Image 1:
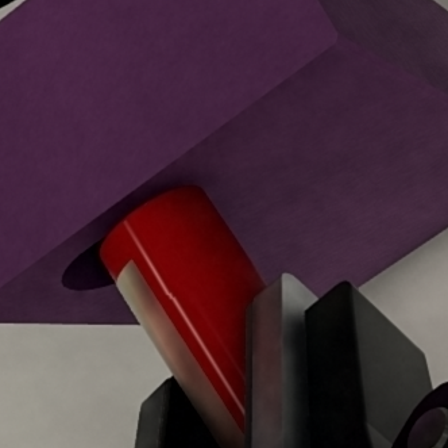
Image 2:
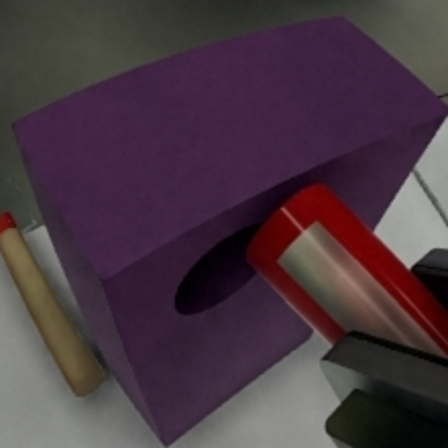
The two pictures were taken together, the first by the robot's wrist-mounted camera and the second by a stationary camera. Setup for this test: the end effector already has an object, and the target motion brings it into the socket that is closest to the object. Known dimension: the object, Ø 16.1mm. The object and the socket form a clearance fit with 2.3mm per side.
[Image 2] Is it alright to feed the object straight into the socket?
Not yet. Swing the object's tail end 4° left and 6° to the near side, pivoting on its leading end. Shift the object 11 mm left and 3 mm to the far side. Then slide it straight in.
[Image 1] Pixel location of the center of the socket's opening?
x=131, y=251
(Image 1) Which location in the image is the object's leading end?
x=151, y=222
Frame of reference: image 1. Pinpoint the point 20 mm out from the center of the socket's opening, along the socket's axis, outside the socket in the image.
x=190, y=380
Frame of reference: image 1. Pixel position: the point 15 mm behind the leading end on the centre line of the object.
x=211, y=314
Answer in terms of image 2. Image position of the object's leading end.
x=285, y=222
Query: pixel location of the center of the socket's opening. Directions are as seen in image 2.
x=228, y=270
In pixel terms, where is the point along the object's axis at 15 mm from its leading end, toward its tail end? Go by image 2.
x=354, y=292
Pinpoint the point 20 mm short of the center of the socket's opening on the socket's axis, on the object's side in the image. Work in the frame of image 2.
x=309, y=367
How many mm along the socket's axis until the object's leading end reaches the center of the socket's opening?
1 mm
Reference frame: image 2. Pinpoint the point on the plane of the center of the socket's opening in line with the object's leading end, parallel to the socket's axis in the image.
x=279, y=216
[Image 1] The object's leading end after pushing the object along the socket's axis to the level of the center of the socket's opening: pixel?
x=147, y=213
